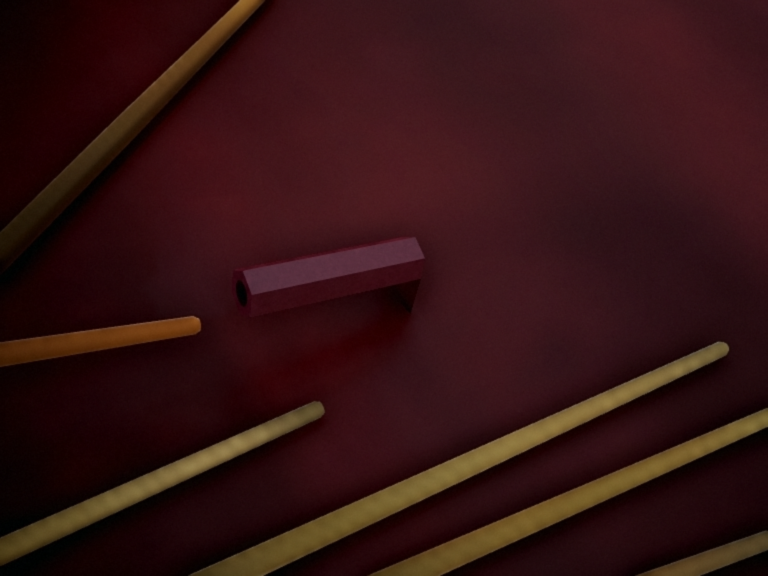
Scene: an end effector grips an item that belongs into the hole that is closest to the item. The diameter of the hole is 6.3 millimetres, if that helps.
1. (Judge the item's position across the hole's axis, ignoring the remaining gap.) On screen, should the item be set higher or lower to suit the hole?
higher
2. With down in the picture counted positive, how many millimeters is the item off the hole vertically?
5 mm
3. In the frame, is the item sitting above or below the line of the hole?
Below
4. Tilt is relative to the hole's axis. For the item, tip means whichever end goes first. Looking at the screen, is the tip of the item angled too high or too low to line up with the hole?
Too low
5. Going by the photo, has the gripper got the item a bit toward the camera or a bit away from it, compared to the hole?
A bit away from the camera, 4 mm.
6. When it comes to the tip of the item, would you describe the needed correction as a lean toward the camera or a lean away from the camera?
Toward
